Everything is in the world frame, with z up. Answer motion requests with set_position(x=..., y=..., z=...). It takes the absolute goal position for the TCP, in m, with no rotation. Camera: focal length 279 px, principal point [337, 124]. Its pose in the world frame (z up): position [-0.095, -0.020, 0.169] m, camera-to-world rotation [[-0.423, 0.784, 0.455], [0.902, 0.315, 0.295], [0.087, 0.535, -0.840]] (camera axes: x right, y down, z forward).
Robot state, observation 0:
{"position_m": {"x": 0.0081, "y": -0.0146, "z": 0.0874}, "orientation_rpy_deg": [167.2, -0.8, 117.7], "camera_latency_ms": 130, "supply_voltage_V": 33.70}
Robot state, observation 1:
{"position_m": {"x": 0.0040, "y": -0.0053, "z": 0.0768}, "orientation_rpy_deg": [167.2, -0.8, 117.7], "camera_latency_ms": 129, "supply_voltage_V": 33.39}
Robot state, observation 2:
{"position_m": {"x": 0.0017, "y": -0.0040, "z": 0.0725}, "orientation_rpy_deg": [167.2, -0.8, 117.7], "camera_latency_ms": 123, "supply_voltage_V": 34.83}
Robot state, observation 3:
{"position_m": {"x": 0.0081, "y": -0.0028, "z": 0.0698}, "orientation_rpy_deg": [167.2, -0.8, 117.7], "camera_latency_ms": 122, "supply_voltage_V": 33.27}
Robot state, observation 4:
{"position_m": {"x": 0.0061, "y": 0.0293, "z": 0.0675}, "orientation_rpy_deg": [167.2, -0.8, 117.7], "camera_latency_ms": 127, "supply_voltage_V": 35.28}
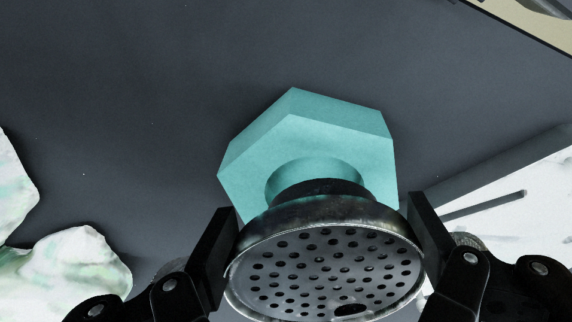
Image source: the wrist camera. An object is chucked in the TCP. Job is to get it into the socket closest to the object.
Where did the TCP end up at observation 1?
{"x": 0.0040, "y": -0.0053, "z": 0.0768}
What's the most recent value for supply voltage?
35.28 V
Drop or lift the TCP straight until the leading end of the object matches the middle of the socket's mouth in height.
set_position(x=0.0061, y=0.0293, z=0.0358)
